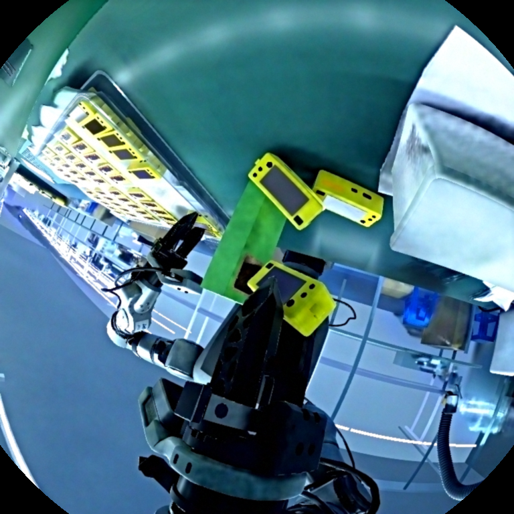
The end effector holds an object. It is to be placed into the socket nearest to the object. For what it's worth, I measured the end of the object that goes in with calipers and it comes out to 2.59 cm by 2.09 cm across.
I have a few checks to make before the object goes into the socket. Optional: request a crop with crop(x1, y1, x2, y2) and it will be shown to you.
crop(180, 190, 410, 420)
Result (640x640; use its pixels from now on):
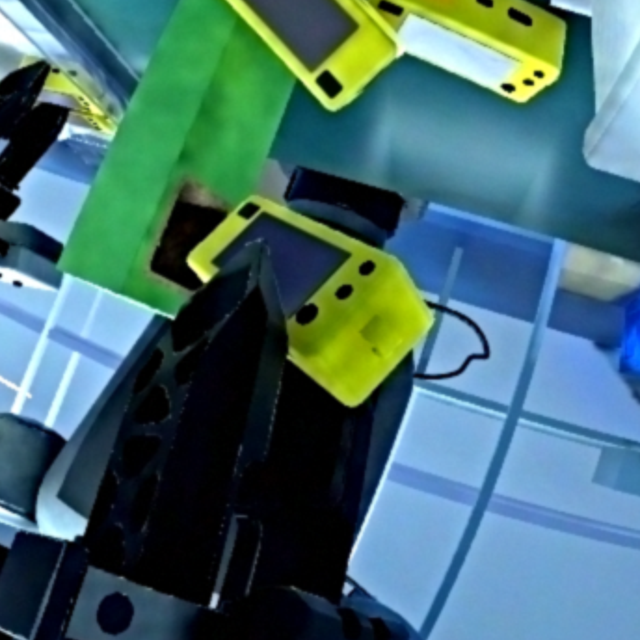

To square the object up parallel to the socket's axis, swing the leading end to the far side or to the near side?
Near side

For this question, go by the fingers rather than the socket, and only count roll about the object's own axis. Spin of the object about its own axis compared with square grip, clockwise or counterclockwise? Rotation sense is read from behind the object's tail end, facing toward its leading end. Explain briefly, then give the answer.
Across its leading end, its midline runs from (204,281) to (270,217)
Square in the fingers, that would run from (207,284) to (268,214)
So it's rolled about 5° clockwise
Answer: Clockwise

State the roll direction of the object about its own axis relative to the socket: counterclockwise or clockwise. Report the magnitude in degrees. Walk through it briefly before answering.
Across its leading end, its midline runs from (204,281) to (270,217)
Matched to the socket, that would run from (214,289) to (261,209)
So it's rolled about 18° clockwise
Answer: 18° clockwise

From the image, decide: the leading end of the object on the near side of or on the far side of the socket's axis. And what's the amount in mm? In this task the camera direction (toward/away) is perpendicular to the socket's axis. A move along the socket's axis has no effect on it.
4.8 mm to the near side

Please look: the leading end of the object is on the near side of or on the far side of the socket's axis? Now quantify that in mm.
4.8 mm to the near side

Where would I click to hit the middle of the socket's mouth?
(191,239)

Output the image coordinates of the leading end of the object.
(237,249)

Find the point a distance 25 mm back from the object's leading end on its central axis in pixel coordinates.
(284,279)

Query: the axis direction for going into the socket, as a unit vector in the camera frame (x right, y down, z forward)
[-0.71, -0.11, 0.69]

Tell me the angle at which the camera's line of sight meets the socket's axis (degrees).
45

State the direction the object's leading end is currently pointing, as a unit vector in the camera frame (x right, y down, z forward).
[-0.41, -0.20, 0.89]

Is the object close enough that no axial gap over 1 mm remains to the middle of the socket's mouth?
No

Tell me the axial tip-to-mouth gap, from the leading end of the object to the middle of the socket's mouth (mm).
23.1

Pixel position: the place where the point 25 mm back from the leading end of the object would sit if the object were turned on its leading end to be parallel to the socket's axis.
(313,266)

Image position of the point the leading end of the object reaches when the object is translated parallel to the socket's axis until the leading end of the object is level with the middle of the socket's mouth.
(180,235)
